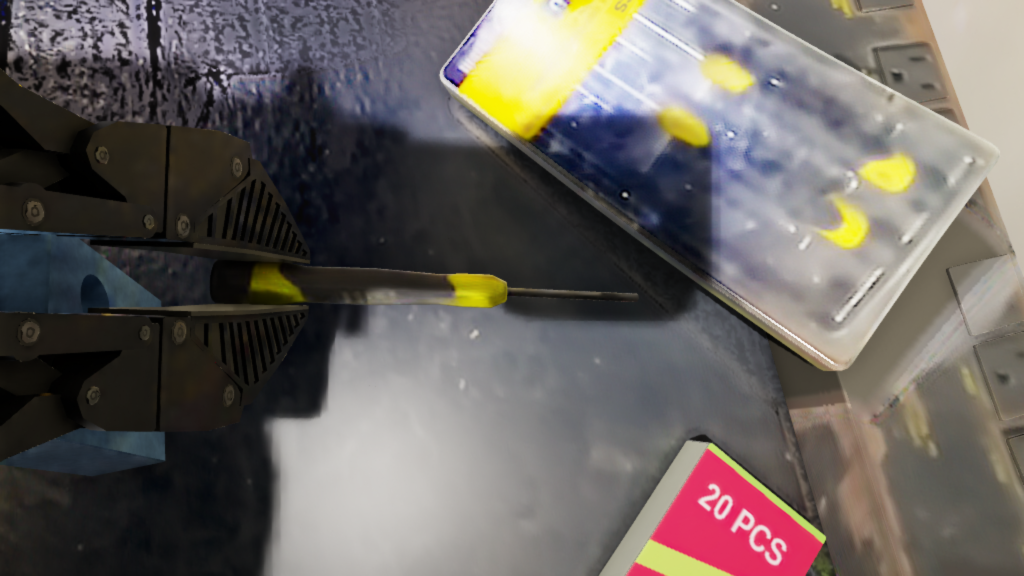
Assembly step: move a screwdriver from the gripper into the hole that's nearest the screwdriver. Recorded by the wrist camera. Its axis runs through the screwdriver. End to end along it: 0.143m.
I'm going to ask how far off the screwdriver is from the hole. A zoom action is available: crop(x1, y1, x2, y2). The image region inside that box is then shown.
crop(10, 50, 480, 520)
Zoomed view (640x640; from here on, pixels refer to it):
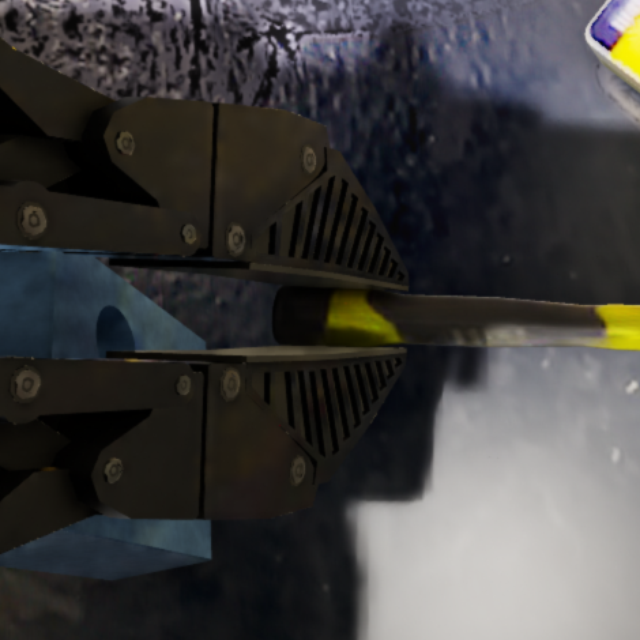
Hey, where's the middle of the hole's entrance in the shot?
(115, 343)
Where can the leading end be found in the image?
(280, 314)
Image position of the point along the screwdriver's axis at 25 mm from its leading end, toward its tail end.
(390, 319)
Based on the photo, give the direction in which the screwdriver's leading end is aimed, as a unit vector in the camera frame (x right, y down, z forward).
[-0.99, -0.04, -0.16]
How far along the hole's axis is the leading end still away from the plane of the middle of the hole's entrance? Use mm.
36.4 mm
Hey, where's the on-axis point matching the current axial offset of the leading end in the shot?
(281, 316)
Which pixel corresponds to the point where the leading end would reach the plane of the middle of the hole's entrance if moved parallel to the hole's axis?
(115, 341)
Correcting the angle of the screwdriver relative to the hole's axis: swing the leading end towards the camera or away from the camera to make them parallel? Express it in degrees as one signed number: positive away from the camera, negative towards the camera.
-1
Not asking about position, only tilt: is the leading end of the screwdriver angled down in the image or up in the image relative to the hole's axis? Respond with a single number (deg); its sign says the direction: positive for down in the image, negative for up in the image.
-12
